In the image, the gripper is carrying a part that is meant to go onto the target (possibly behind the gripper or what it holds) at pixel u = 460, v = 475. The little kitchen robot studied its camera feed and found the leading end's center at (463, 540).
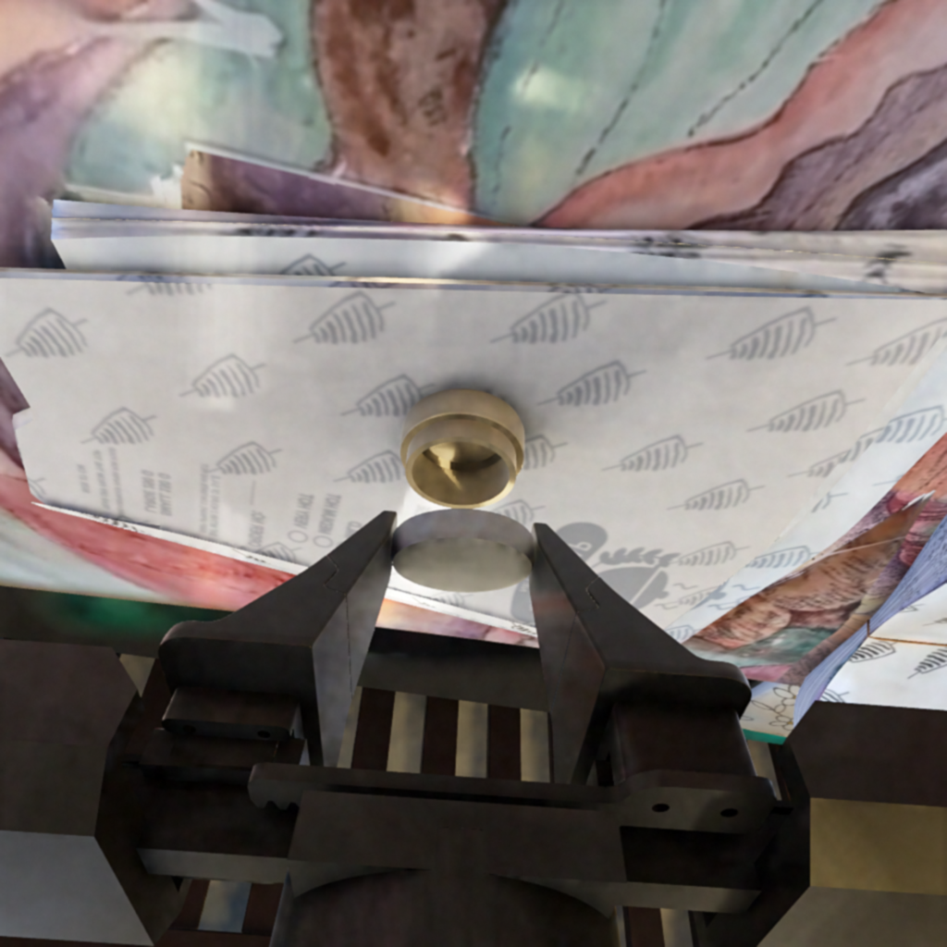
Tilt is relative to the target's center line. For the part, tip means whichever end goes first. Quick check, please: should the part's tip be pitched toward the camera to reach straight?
No

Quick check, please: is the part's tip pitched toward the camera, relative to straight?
Yes

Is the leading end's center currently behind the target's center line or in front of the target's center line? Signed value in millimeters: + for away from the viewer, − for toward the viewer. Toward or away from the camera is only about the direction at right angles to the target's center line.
+0.1

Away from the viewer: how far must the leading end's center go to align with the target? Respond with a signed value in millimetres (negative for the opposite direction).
-0.1

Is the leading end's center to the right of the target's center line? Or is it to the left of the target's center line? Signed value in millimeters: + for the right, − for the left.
+1.9
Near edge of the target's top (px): (462, 436)
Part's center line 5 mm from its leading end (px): (462, 557)
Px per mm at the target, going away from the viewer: 2.1
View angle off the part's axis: 64.9 degrees
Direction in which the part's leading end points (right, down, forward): [0.03, -0.86, 0.51]
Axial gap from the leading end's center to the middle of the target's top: 23.8 mm
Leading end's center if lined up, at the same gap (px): (456, 539)
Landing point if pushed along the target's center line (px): (466, 475)
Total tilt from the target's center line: 9.7 degrees
